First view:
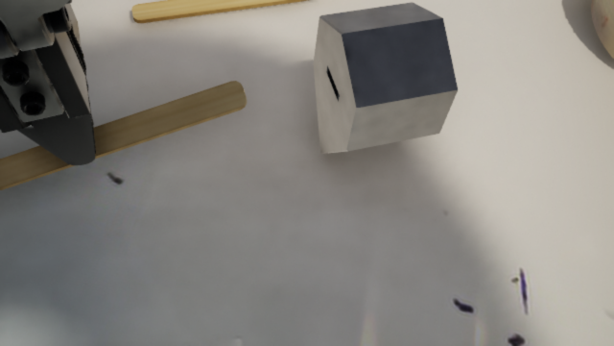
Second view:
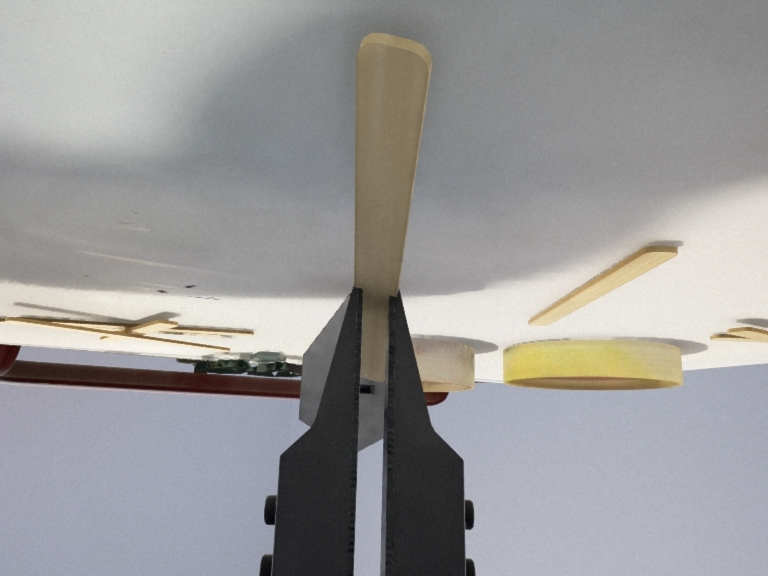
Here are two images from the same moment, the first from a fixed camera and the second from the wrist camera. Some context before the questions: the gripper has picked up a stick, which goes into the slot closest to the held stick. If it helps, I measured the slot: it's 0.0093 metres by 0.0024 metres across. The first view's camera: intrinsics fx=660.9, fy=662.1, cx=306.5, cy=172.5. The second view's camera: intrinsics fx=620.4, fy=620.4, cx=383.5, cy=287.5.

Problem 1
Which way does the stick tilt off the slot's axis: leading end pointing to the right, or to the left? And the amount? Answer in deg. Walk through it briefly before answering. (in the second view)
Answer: Leading end at (369, 376)
50 mm back along its center line: (375, 294)
If it were straight, that would be at (373, 355)
The difference has a component of 2.1 px to the right
At about 5.06 px/mm, that's 2.1 / 5.06 = 0.4 mm
Its back end leans asin(0.4 / 50) = 0° that way
So: 0 degrees

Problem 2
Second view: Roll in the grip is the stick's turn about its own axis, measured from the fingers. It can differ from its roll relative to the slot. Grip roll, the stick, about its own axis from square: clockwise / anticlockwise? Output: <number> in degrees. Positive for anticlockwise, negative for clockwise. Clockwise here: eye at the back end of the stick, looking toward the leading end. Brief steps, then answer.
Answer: Across its leading end, its midline runs from (355, 372) to (383, 380)
Square in the fingers, that would run from (354, 376) to (384, 377)
So it's rolled about 15° clockwise
So: -15

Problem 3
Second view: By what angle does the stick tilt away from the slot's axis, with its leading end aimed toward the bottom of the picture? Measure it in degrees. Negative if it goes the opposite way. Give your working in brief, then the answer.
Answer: Leading end at (369, 376)
50 mm back along its center line: (375, 294)
If it were straight, that would be at (373, 355)
The difference has a component of 61.5 px toward the top of the picture
At about 5.0 px/mm, that's 61.5 / 5.0 = 12.3 mm
Its back end leans asin(12.3 / 50) = 14° that way, so its leading end points toward the bottom of the picture
So: +14

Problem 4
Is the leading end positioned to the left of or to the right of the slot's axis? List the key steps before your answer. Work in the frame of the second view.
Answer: Leading end at (369, 376), slot at (356, 388)
Gap along the axis ≈ 25.1 mm
Pushed straight in, it lands at (368, 383)
Its miss has a component of 11.7 px to the right
Scale that way ≈ 3.21 px/mm
Offset = 11.7 / 3.21 = 3.6 mm
So: Right

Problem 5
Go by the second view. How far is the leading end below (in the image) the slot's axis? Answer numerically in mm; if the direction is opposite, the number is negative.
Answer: -1.7

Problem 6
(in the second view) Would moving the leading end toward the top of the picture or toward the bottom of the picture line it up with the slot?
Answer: Down

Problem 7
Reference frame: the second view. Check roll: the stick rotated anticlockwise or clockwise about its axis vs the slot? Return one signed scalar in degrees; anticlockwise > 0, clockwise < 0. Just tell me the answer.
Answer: -14
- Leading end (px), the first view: (244, 92)
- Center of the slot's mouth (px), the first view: (332, 83)
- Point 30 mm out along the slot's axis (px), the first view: (230, 100)
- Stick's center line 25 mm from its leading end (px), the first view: (161, 120)
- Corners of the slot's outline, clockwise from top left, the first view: (328, 68), (338, 93), (337, 98), (327, 74)
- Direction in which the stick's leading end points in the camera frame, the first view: [0.95, -0.32, 0.01]
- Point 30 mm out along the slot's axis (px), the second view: (355, 381)
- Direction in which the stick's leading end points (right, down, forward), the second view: [-0.05, 0.46, 0.89]
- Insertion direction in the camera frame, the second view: [-0.04, 0.22, 0.97]
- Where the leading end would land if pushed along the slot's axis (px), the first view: (328, 78)

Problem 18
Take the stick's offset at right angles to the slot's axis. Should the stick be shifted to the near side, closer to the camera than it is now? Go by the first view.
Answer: Yes

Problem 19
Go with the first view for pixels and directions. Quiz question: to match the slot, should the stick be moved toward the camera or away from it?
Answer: Toward it

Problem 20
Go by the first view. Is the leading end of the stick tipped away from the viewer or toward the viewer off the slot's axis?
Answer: Toward

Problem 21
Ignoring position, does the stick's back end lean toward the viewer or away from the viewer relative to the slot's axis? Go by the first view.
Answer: Away

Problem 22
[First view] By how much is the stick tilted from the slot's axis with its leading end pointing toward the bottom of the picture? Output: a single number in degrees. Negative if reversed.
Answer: -9

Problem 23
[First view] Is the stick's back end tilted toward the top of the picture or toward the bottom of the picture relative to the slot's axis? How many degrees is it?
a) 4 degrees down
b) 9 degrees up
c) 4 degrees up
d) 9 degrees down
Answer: d
